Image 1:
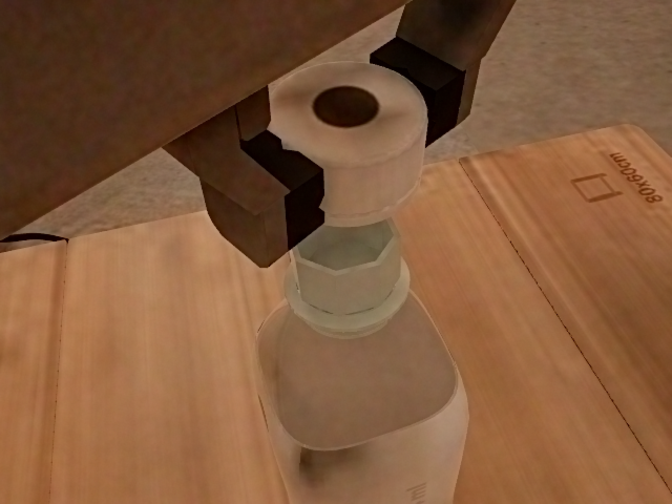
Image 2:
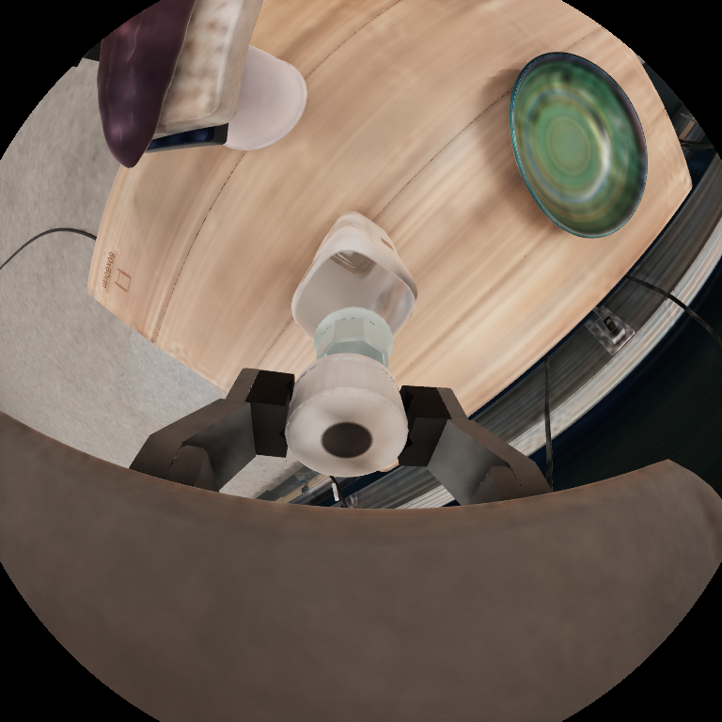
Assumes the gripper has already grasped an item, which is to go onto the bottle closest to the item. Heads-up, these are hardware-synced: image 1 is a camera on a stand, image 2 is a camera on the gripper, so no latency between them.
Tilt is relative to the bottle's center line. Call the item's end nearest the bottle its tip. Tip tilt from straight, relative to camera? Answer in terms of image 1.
5.1° away from the camera.
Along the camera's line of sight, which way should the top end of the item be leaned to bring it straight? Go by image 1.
Away from the camera
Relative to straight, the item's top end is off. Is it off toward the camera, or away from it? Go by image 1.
toward
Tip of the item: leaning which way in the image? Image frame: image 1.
Left
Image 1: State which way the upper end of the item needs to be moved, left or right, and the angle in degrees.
Left, 3.0 degrees
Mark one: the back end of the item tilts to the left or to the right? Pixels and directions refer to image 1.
right
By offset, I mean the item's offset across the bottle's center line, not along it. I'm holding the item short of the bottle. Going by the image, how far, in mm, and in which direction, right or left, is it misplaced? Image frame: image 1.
1.8 mm, right
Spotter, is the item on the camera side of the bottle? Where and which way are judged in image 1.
No
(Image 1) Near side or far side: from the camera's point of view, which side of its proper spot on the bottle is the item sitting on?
Far side
